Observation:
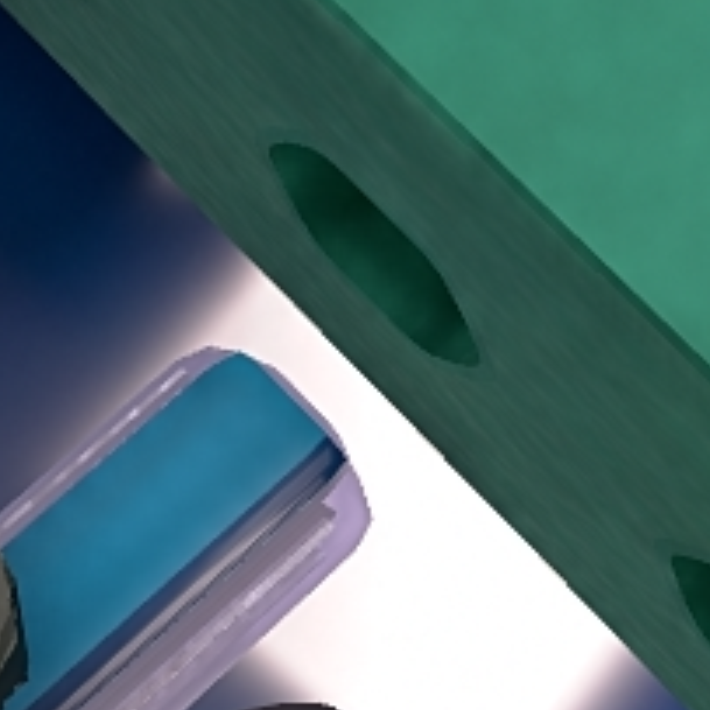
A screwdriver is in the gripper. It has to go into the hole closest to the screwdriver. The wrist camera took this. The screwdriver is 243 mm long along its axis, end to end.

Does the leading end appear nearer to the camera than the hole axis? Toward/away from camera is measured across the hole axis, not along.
yes
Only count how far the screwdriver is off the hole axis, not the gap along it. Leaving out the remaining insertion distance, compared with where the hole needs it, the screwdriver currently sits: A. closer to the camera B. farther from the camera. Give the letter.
A
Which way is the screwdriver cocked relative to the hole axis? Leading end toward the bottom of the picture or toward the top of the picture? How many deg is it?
0 degrees
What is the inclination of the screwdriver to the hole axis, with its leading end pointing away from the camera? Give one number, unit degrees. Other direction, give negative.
4
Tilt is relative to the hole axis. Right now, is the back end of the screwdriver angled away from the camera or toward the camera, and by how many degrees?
Toward the camera, 4 degrees
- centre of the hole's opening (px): (372, 255)
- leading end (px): (304, 419)
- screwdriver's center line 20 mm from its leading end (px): (135, 570)
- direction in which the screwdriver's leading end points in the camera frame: [0.73, -0.63, 0.27]
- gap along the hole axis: 16.9 mm
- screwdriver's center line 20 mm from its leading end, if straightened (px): (134, 572)
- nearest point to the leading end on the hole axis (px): (239, 373)
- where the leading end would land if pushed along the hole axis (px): (443, 294)
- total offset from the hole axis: 12.0 mm
